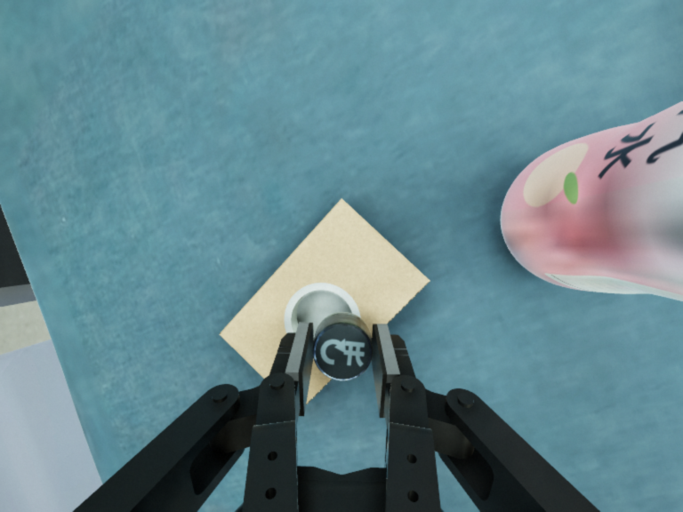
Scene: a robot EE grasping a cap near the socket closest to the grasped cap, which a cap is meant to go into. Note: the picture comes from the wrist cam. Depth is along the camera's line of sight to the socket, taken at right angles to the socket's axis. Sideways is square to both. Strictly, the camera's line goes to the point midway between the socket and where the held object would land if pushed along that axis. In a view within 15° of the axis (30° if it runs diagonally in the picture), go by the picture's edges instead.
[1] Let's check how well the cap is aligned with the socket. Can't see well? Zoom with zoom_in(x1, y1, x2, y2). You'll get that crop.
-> zoom_in(260, 230, 460, 430)
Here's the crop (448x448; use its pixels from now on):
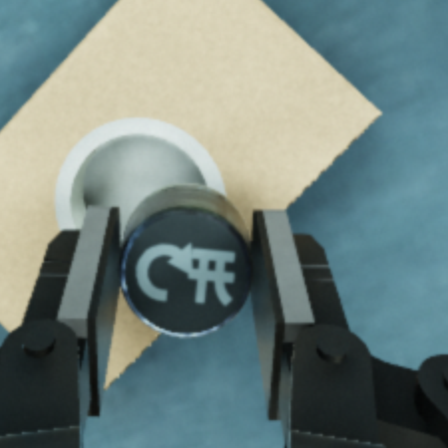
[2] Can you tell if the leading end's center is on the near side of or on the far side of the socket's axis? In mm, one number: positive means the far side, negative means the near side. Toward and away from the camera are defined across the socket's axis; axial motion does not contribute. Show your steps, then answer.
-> Leading end at (186, 244), socket at (139, 204)
Gap along the axis ≈ 2.9 mm
Pushed straight in, it lands at (187, 240)
Its miss has a component of 9.0 px to the far side
Scale that way ≈ 3.93 px/mm
Offset = 9.0 / 3.93 = 2.3 mm
Answer: +2.3
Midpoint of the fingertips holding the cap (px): (185, 260)
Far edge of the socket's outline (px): (108, 265)
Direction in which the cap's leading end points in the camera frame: [0.02, -0.06, 1.00]
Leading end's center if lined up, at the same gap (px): (137, 207)
